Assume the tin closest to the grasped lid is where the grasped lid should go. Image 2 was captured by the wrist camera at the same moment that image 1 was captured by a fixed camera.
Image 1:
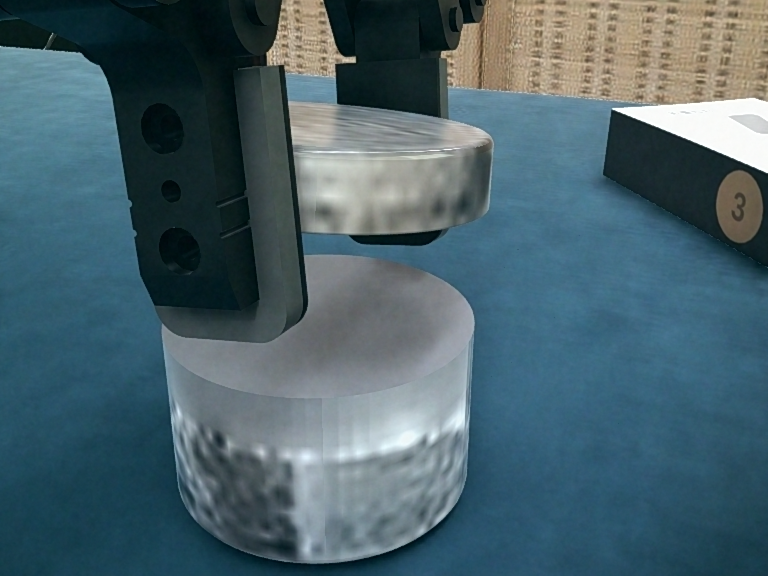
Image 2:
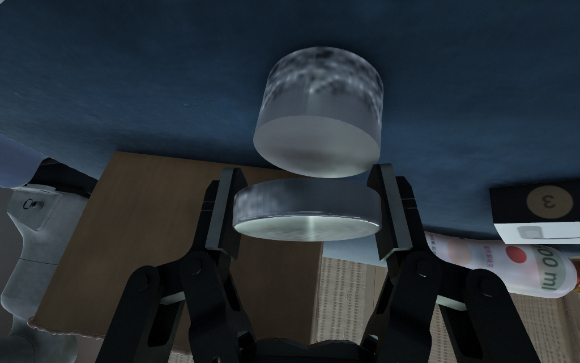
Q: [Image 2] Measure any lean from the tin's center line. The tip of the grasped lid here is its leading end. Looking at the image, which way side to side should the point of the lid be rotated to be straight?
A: Right

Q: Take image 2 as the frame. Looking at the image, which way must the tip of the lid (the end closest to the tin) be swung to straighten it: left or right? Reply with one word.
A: right
